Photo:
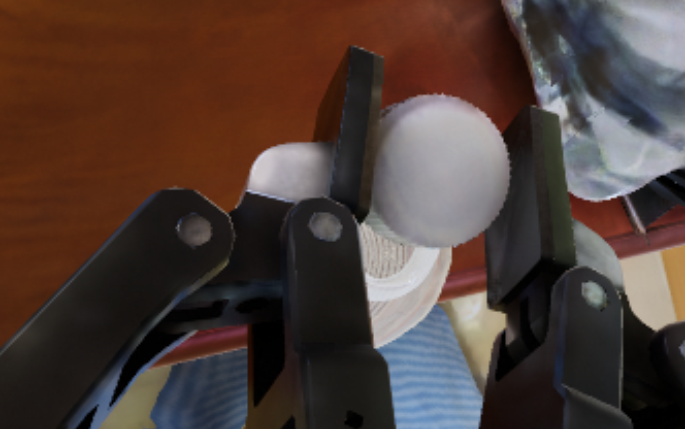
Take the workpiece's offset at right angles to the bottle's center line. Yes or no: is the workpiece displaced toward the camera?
No
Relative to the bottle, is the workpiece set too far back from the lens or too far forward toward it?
Too far back from the lens, 3.8 mm.
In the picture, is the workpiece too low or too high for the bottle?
It's too high in the picture.
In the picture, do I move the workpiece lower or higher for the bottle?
Move it lower in the picture.
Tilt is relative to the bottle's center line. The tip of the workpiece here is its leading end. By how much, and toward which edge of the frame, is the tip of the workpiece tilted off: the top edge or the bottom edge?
5.4° toward the top edge
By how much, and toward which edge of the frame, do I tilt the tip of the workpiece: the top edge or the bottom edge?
5.4° toward the bottom edge
